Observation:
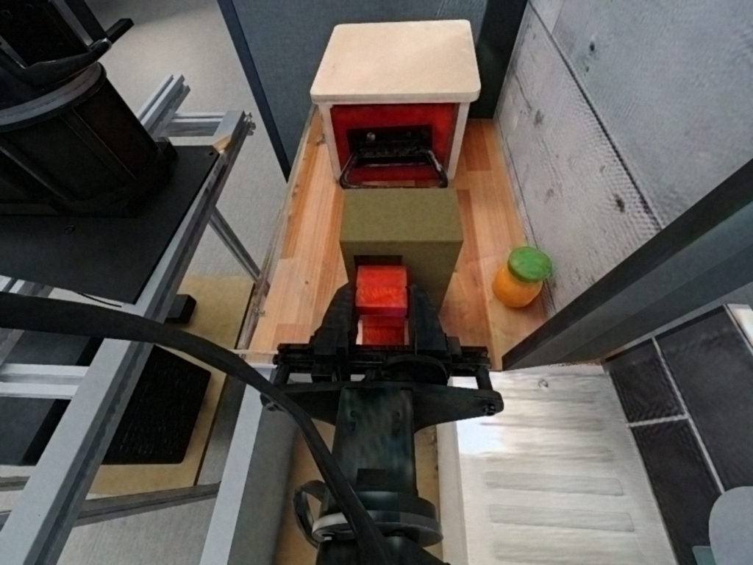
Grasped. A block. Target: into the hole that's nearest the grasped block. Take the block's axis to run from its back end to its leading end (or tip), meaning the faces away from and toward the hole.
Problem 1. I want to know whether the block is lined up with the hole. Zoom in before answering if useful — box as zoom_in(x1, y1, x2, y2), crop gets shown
zoom_in(320, 220, 460, 360)
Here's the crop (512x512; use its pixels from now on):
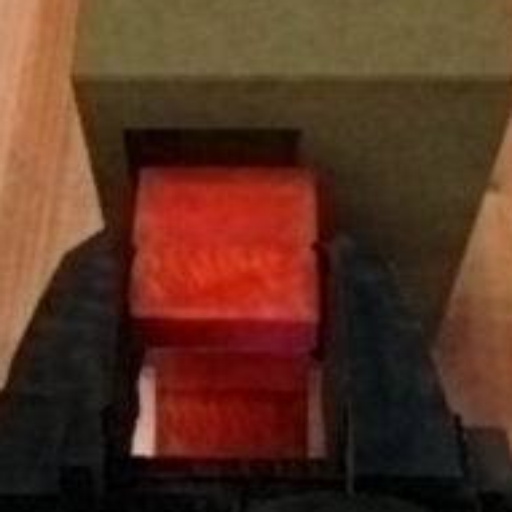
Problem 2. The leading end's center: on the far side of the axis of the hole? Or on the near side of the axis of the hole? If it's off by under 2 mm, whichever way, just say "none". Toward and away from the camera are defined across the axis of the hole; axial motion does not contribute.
Far side
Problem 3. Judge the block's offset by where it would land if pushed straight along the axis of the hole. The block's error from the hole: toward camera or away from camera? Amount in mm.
Away from camera, 2.8 mm.
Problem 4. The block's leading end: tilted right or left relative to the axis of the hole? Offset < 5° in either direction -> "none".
none
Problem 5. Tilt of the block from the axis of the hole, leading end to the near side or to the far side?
Far side
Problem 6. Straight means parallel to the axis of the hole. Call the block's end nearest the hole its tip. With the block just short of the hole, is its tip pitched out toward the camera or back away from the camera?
Back away from the camera
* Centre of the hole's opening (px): (217, 226)
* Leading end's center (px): (231, 273)
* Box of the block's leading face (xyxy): [140, 164, 315, 360]
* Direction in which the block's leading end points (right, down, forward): [0.04, -0.79, 0.62]
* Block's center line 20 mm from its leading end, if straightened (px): (229, 374)
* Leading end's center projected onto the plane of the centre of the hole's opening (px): (232, 234)
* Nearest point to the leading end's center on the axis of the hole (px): (216, 265)
